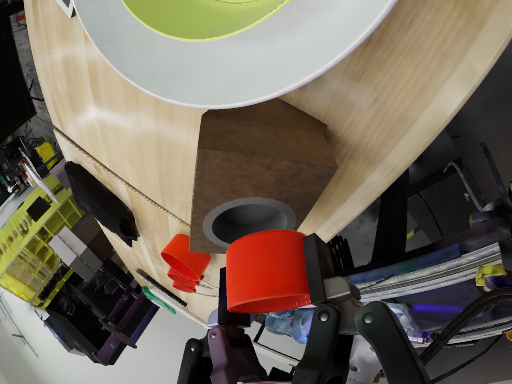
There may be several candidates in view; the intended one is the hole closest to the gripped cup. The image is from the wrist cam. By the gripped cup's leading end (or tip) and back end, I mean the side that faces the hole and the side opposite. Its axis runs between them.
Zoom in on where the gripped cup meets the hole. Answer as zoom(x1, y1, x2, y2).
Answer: zoom(150, 100, 380, 330)
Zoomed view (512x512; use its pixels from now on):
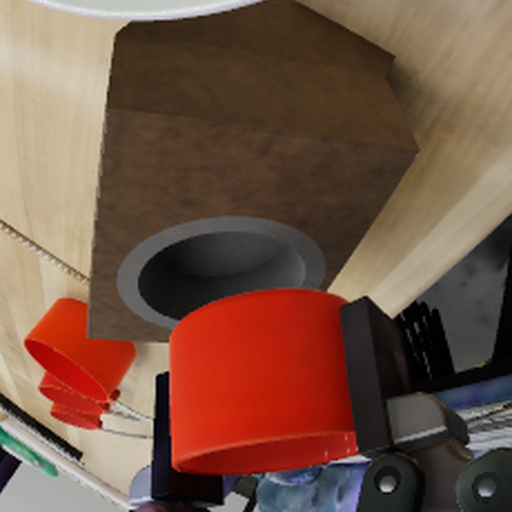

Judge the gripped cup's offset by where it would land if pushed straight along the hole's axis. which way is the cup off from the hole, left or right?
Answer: right

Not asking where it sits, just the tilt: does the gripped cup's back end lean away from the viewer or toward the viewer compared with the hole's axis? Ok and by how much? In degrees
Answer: Away, 5 degrees

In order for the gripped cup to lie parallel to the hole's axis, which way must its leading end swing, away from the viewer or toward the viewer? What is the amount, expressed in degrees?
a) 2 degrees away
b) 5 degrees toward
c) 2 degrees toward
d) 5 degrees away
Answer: d

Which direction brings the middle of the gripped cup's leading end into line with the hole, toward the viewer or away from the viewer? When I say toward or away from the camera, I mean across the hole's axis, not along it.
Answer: Away

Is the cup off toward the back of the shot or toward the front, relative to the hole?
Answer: Toward the front

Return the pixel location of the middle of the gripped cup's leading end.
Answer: [264, 327]

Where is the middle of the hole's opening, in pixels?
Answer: [222, 284]

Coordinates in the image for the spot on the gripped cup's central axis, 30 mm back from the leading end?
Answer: [279, 437]

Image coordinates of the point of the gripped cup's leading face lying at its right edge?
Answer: [355, 314]

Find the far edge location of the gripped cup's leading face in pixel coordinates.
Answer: [265, 358]

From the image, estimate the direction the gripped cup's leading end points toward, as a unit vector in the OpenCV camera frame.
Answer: [-0.10, -0.81, 0.58]

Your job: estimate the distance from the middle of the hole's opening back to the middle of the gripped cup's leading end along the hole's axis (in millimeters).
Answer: 26.6 mm

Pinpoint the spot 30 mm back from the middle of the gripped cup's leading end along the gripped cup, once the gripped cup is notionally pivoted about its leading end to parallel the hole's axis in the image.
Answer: [279, 434]
